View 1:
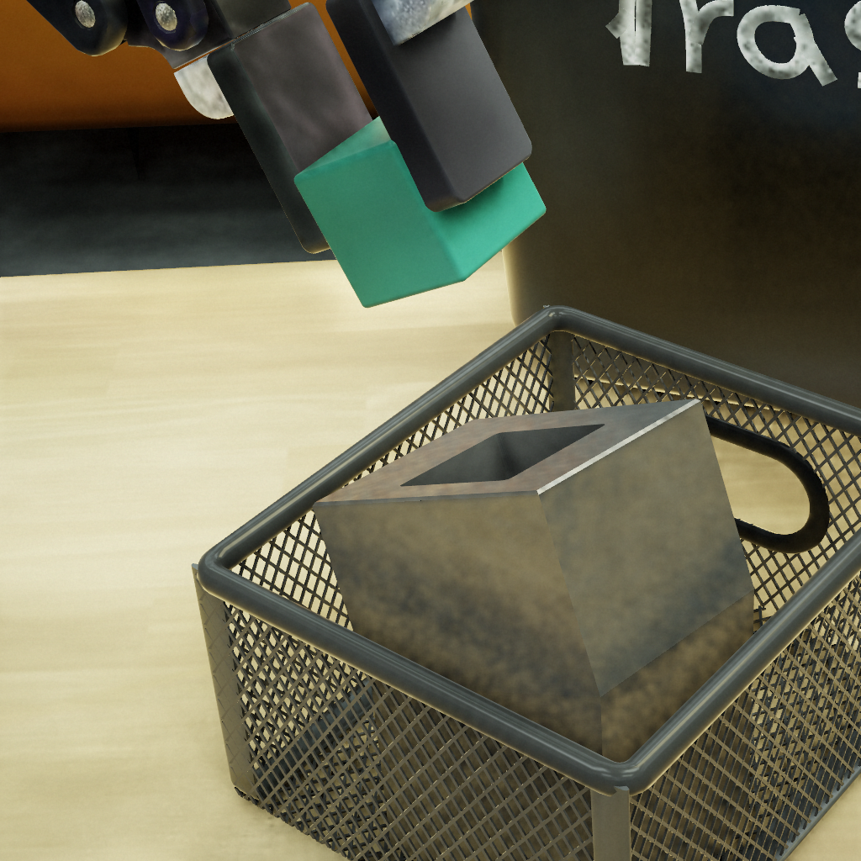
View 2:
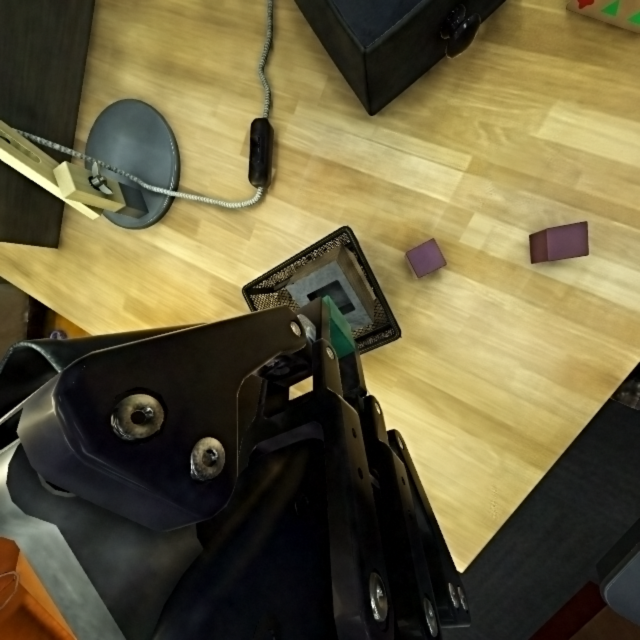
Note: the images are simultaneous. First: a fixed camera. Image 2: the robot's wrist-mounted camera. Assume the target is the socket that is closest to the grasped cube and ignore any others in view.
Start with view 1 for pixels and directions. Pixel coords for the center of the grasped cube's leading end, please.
(456, 261)
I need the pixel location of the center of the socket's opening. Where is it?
(502, 455)
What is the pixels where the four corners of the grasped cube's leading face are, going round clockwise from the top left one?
(362, 311), (448, 242), (551, 210), (464, 282)
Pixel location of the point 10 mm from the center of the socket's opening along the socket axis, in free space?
(485, 401)
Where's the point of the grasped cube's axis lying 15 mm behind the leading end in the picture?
(414, 183)
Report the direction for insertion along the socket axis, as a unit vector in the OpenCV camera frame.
[0.29, 0.94, 0.20]
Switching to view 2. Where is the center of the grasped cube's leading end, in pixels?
(321, 320)
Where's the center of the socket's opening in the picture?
(331, 302)
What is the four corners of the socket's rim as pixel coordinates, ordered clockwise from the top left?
(306, 295), (337, 279), (356, 309), (325, 322)
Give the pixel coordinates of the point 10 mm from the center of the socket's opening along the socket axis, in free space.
(329, 309)
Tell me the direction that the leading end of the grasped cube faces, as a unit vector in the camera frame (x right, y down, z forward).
[-0.03, -0.52, 0.85]
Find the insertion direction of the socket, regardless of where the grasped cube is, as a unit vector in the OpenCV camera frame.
[0.18, -0.55, 0.81]
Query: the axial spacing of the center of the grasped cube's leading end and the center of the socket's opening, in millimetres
36
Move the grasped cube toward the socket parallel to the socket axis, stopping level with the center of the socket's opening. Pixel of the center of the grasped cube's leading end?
(330, 293)
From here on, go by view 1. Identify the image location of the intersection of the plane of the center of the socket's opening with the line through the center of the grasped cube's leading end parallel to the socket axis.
(517, 460)
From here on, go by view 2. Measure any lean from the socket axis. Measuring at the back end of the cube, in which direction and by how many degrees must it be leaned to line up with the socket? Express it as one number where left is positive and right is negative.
+11°
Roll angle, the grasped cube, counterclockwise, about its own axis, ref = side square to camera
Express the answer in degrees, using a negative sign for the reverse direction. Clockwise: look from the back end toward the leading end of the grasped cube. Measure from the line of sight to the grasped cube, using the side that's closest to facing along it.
30
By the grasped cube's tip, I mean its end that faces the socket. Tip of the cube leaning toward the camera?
No
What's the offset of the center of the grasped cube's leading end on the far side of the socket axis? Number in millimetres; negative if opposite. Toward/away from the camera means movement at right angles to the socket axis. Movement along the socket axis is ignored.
-7
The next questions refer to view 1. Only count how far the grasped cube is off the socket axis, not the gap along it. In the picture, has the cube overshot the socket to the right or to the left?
It has overshot to the right.
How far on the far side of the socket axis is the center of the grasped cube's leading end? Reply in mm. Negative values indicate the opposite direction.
-7
